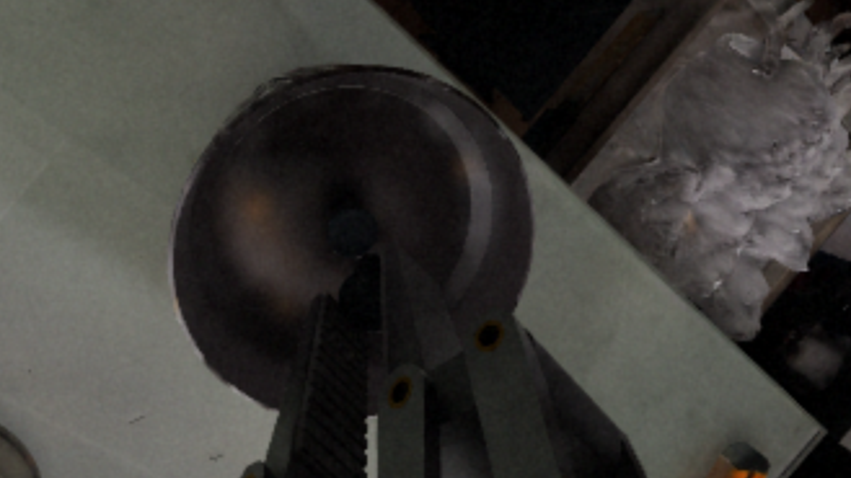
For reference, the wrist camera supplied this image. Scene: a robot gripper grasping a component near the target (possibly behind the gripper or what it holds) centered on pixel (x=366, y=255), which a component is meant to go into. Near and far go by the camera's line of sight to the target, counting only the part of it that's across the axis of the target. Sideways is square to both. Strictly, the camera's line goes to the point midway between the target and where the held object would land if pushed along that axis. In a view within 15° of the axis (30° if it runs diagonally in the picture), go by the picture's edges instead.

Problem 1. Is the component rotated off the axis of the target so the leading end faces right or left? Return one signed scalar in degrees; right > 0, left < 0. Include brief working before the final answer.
Leading end at (372,272)
10 mm back along its center line: (373,289)
If it were straight, that would be at (379,286)
The difference has a component of 7.2 px left
At about 2.81 px/mm, that's 7.2 / 2.81 = 2.6 mm
Its back end leans asin(2.6 / 10) = 15° that way, so its leading end points right
Final answer: +15
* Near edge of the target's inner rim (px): (285,91)
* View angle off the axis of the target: 31 deg
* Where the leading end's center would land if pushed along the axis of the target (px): (364,255)
